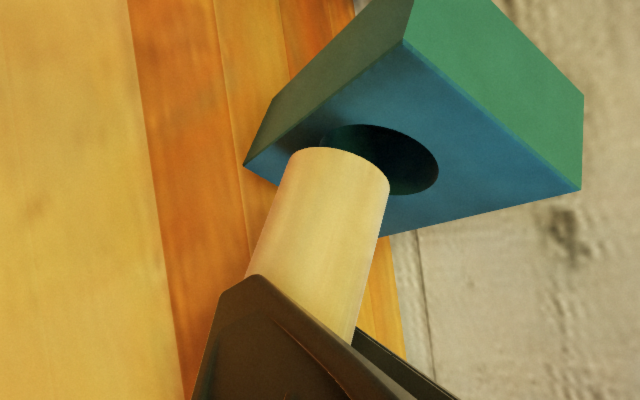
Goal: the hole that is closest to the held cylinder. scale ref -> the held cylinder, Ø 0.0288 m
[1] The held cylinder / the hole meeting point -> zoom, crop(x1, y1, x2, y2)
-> crop(200, 70, 490, 360)
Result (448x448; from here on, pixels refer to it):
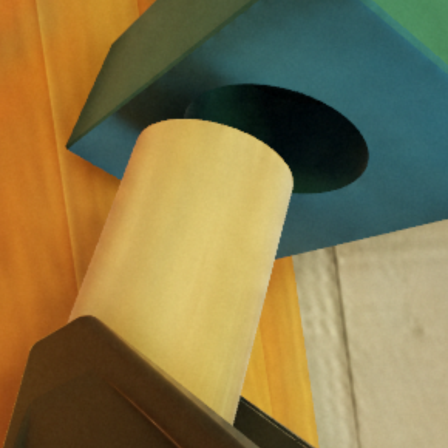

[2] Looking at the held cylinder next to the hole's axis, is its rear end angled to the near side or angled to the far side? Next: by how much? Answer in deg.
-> 1° to the far side

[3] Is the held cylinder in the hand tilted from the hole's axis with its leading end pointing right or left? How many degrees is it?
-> 1° left

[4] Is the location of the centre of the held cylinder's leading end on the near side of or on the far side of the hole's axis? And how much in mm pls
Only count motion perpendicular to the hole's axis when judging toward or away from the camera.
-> 2.3 mm to the far side

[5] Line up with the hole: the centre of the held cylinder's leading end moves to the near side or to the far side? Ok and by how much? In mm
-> 2.3 mm to the near side

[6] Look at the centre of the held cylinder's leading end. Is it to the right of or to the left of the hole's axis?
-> Left
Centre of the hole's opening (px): (272, 144)
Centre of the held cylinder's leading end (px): (214, 164)
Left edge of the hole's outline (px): (183, 118)
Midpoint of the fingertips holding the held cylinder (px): (135, 365)
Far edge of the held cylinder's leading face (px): (206, 197)
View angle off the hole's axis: 58°
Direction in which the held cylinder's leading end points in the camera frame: [0.29, -0.87, 0.41]
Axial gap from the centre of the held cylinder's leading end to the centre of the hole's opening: 6.0 mm
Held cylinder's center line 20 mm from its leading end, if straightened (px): (181, 264)
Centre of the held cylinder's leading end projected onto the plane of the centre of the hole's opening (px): (223, 137)
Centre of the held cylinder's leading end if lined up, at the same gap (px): (264, 172)
